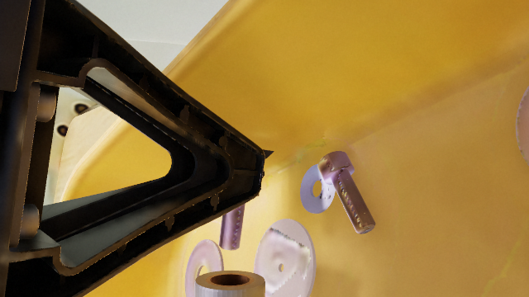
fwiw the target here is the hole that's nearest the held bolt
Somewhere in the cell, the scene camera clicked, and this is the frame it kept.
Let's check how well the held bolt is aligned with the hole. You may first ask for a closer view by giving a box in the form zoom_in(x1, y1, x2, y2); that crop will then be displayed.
zoom_in(170, 177, 290, 297)
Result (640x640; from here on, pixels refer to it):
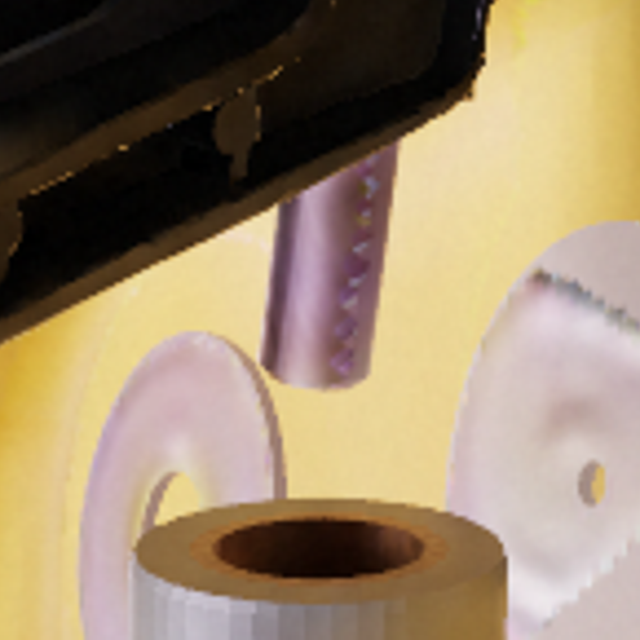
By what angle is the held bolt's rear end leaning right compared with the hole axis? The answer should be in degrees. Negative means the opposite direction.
+6.7
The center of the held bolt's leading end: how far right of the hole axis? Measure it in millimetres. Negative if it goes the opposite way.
-0.5
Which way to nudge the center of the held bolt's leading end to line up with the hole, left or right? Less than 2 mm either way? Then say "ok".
ok
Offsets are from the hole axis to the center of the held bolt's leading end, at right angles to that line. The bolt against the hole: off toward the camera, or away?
away
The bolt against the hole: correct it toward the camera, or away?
toward the camera
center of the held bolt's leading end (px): [312, 378]
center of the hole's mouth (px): [319, 547]
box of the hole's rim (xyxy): [212, 517, 426, 579]
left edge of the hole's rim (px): [212, 547]
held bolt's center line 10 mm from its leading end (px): [335, 197]
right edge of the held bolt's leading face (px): [368, 384]
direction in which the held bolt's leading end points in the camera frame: [-0.13, 0.99, 0.06]
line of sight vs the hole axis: 73.8 deg
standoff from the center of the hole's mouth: 7.2 mm
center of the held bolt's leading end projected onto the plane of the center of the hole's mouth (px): [310, 509]
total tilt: 6.9 deg
